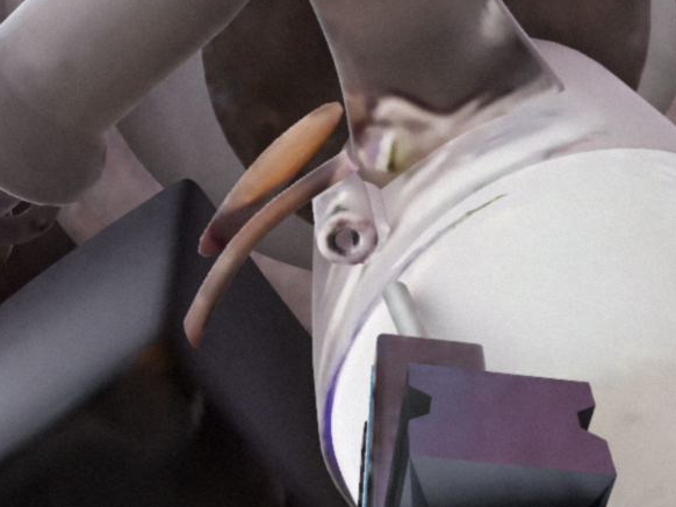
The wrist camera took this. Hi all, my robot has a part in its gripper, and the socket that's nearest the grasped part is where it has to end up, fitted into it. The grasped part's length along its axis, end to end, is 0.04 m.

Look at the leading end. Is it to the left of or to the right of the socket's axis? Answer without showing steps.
right
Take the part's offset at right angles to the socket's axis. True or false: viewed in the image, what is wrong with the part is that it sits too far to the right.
True
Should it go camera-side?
Yes.
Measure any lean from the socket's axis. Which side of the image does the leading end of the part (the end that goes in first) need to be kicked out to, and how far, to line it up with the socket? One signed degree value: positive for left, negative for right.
-7°
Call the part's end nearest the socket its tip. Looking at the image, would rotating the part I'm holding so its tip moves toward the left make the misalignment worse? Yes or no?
Yes
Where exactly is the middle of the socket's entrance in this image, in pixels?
(348, 241)
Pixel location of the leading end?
(394, 290)
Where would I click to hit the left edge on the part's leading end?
(381, 294)
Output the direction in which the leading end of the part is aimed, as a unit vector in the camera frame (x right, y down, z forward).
[-0.27, -0.53, 0.81]
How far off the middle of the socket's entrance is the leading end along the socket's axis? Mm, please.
22 mm
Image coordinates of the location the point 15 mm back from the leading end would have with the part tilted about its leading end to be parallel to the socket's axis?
(403, 332)
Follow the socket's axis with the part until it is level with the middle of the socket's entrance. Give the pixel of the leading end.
(383, 239)
